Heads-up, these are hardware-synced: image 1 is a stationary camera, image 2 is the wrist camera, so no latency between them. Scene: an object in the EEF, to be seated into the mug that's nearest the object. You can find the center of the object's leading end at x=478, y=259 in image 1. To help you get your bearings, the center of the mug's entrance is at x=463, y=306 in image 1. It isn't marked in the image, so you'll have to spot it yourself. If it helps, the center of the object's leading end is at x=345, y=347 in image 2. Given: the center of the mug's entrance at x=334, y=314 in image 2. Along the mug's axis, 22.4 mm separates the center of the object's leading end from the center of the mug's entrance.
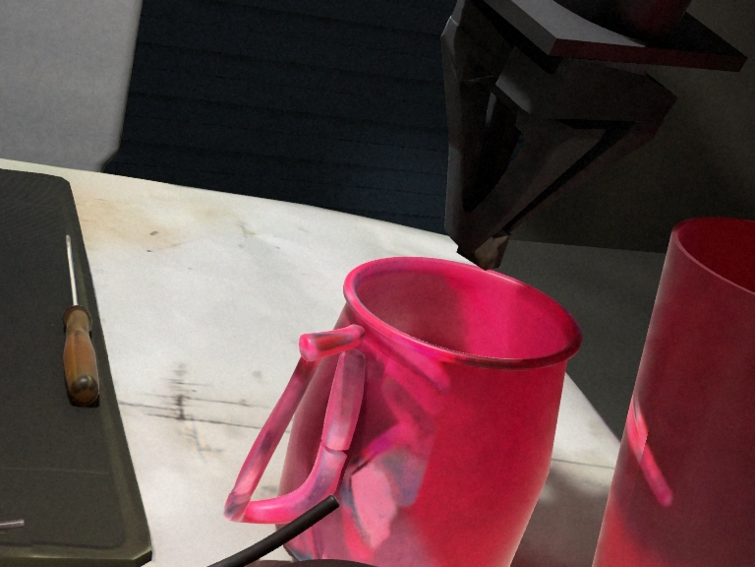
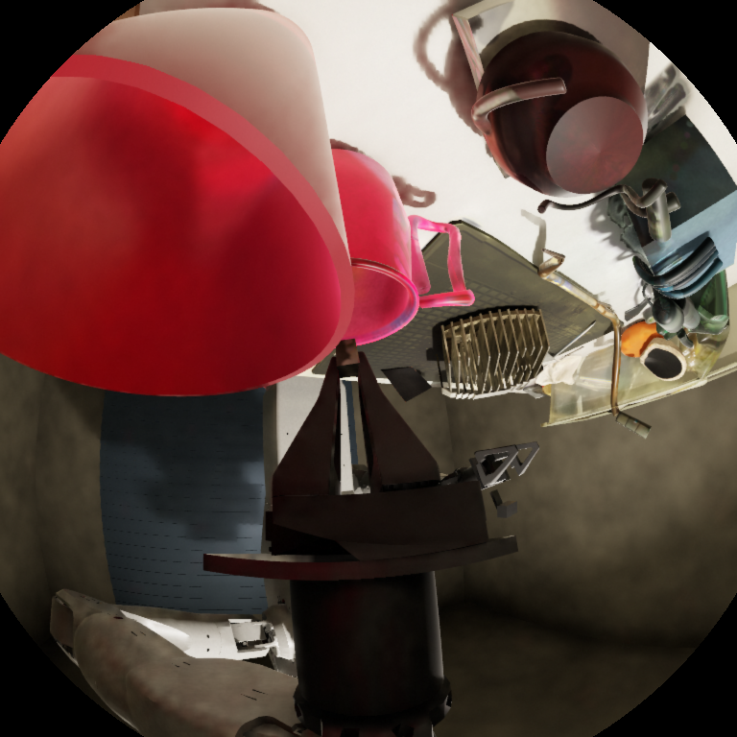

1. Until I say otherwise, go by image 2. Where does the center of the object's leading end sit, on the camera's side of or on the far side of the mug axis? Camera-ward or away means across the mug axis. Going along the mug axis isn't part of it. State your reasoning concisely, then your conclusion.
Image 2: leading end at x=345, y=347, mug at x=334, y=314
Image 1: leading end at x=478, y=259, mug at x=463, y=306
Let g be the gap along the axis, d the offset away from image 2's camera, and s the offset to the right in image 2
s ≈ 4.7 mm
In image 2 it looks 16.8 mm out along the axis: 0.87 g + 0.49 d - 0.01 s = 16.8
In image 1 it looks 0.9 mm across the axis (right is positive): -0.75 d - 0.66 s = 0.9
Solving: g = 22.4 mm, d = -5.3 mm
Final answer: Camera's side

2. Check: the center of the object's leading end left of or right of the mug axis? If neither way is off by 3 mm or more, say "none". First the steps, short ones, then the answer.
Leading end at x=345, y=347, mug at x=334, y=314
Gap along the axis ≈ 22.4 mm
Pushed straight in, it lands at x=343, y=309
Its miss has a component of 8.6 px right
Scale that way ≈ 1.83 px/mm
Offset = 8.6 / 1.83 = 4.7 mm
Final answer: Right

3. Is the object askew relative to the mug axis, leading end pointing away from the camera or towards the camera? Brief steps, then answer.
If it were straight, the object would be seen about 67° from end-on
It's seen about 62° from end-on
Its tail end leans 67 - 62 = 5° towards the camera, so its leading end points away from the camera
Final answer: Away
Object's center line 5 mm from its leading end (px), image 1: x=482, y=247
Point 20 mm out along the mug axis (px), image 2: x=336, y=347
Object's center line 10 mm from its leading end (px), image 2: x=346, y=365
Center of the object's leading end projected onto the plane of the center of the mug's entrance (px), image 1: x=464, y=313
